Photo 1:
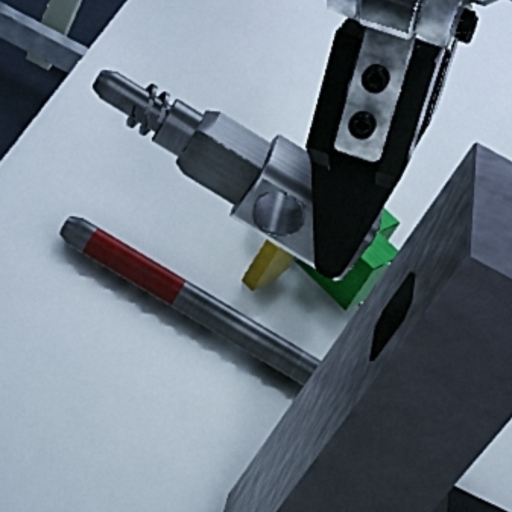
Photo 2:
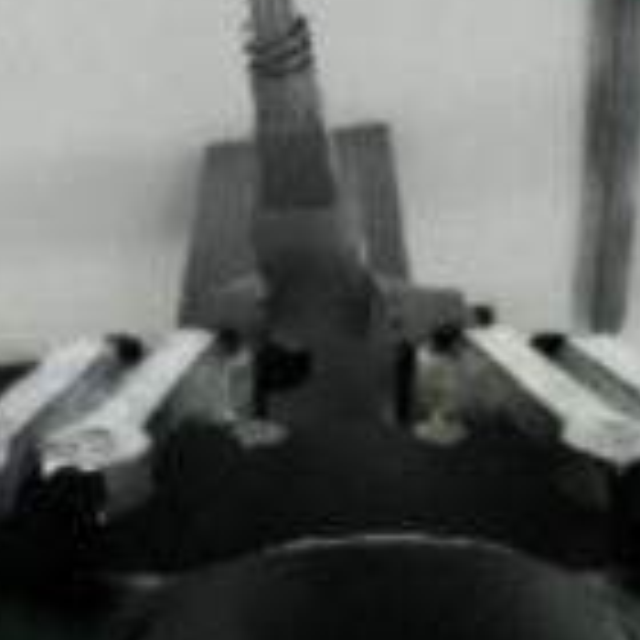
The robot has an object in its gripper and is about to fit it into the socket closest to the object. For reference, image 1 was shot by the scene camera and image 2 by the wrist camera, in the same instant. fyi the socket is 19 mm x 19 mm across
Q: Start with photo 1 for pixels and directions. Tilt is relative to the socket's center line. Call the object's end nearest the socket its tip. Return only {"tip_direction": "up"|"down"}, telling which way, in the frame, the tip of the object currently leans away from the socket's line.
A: {"tip_direction": "down"}
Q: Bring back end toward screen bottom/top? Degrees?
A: Toward screen bottom, 3°
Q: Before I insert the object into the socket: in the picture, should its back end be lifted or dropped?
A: Dropped
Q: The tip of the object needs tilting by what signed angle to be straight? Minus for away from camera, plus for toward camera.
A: +2°
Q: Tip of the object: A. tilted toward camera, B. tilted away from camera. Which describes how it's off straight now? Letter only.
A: B
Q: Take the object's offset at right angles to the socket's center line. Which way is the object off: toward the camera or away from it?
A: Away from the camera, 9 mm.
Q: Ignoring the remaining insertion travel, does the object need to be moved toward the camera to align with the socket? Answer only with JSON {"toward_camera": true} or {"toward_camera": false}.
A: {"toward_camera": true}
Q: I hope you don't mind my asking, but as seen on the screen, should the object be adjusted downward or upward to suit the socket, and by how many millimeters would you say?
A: Downward, 11 mm
